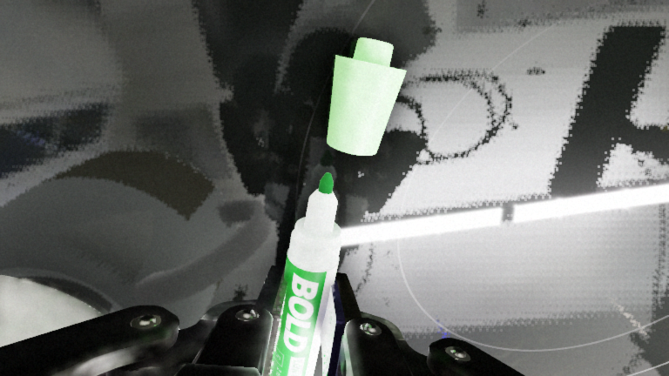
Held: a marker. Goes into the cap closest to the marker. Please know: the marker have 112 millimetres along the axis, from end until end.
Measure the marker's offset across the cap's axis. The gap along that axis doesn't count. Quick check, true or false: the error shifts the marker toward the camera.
True
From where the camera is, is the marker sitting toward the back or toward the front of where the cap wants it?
front
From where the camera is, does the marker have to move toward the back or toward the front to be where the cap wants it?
back
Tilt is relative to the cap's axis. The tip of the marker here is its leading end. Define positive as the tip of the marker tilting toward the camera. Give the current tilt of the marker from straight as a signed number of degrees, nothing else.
-4
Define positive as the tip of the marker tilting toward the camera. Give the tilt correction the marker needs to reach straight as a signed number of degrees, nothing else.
4
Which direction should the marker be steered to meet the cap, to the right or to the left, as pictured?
It should be steered to the right.
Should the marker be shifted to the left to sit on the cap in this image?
No
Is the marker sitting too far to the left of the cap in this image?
Yes
